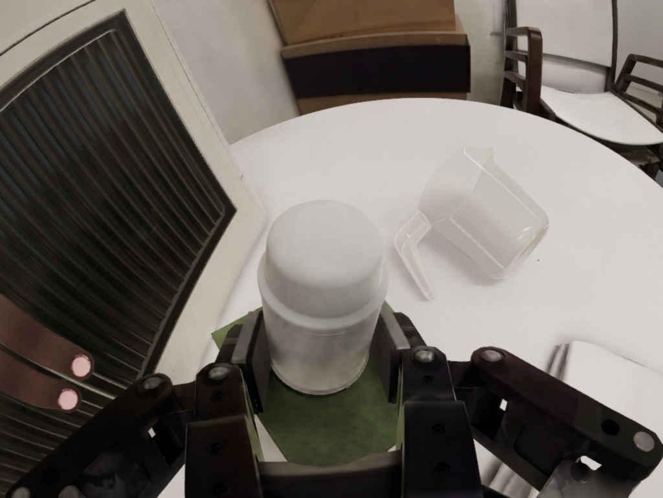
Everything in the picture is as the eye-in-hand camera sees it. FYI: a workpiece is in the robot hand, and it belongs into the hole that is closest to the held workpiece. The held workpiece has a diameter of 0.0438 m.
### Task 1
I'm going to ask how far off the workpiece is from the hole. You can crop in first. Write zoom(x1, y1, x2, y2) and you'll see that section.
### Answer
zoom(150, 130, 450, 430)
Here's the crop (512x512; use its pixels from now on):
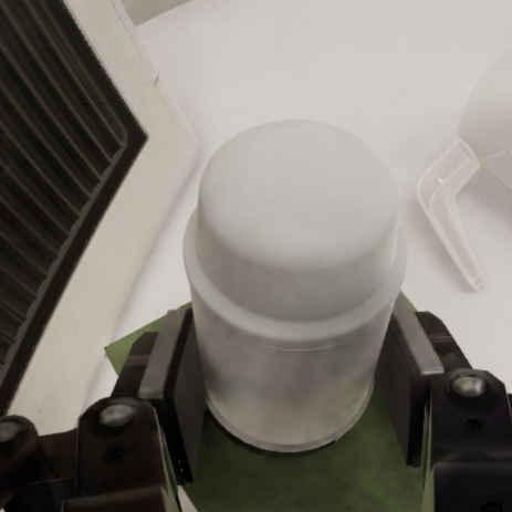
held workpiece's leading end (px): (286, 370)
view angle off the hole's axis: 15°
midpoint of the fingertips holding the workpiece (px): (286, 338)
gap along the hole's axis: 5.3 mm
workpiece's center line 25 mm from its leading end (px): (291, 323)

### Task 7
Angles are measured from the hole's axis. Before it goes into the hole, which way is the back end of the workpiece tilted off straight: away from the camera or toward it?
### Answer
The back end is tilted 7° away from the camera.
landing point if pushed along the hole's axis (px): (285, 375)
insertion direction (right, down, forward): [-0.10, 0.55, 0.83]
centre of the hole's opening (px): (283, 374)
